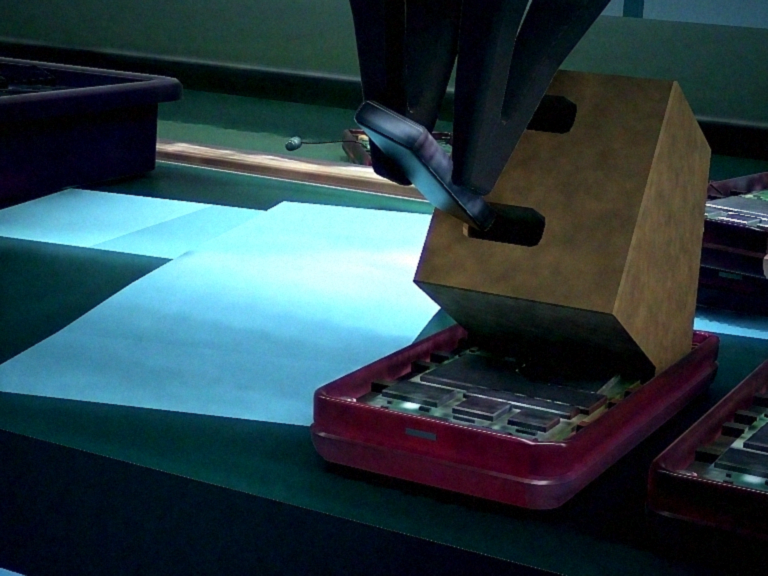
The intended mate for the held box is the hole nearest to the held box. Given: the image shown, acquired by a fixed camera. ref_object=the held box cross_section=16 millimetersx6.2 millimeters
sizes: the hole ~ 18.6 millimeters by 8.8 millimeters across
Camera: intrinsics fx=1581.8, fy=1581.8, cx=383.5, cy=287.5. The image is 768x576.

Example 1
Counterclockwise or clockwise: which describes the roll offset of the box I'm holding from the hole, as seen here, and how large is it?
Clockwise, 18.1°.
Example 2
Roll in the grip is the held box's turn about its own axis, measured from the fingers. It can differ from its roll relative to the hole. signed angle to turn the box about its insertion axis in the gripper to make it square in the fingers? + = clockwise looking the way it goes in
-18.9°
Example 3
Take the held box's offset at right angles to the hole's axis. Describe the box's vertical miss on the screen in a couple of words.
Too far up
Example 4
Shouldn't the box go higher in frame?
No
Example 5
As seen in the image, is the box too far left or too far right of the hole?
Too far left
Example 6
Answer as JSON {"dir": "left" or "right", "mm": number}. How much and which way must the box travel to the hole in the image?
{"dir": "right", "mm": 7.5}
